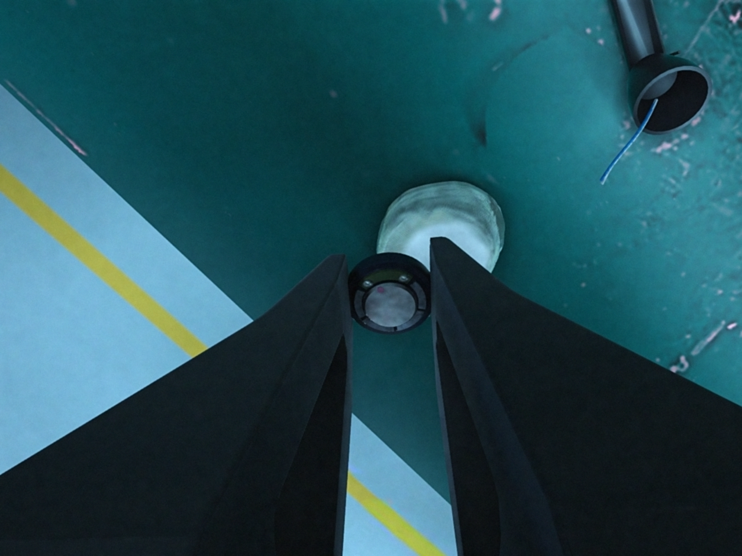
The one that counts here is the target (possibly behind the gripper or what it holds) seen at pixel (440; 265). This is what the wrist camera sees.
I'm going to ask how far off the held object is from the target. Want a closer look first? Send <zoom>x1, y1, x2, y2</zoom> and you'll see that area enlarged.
<zoom>150, 20, 550, 420</zoom>
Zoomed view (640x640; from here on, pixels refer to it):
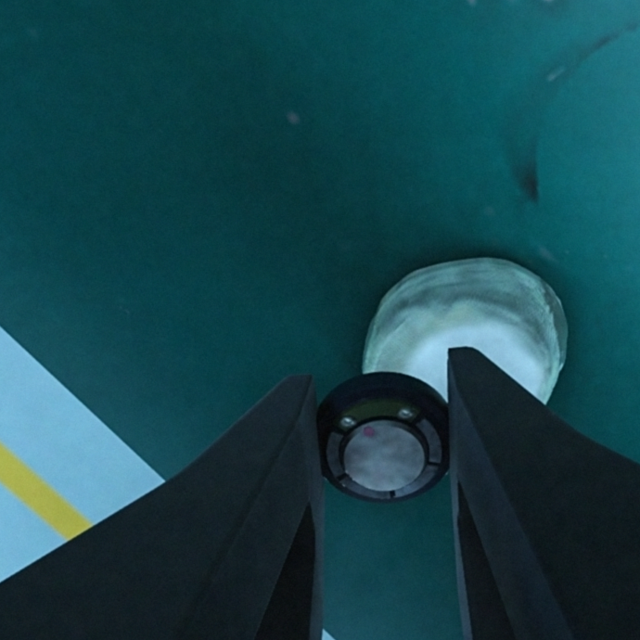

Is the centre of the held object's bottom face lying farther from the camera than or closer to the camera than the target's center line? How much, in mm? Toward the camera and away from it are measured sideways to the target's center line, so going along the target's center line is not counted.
Closer, 4.0 mm

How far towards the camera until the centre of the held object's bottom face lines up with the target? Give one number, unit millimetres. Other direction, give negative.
-4.0

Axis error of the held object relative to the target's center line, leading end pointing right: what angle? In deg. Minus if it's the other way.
0

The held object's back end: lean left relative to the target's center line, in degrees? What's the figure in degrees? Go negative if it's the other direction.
0

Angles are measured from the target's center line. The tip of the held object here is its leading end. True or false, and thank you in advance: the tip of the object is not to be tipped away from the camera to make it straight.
False

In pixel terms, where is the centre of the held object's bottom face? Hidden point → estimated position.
(383, 432)

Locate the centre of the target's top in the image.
(464, 392)

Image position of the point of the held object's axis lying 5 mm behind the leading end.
(384, 459)

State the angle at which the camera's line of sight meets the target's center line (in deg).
29°

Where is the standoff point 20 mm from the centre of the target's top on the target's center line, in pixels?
(477, 482)

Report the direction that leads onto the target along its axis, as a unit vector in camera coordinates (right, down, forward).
[0.03, -0.51, 0.86]

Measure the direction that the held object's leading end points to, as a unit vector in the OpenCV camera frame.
[0.02, -0.55, 0.83]

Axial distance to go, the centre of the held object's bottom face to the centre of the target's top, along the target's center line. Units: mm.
14.9 mm

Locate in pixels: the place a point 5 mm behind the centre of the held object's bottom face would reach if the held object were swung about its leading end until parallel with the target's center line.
(383, 456)

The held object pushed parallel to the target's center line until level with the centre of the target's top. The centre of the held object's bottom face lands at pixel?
(384, 369)
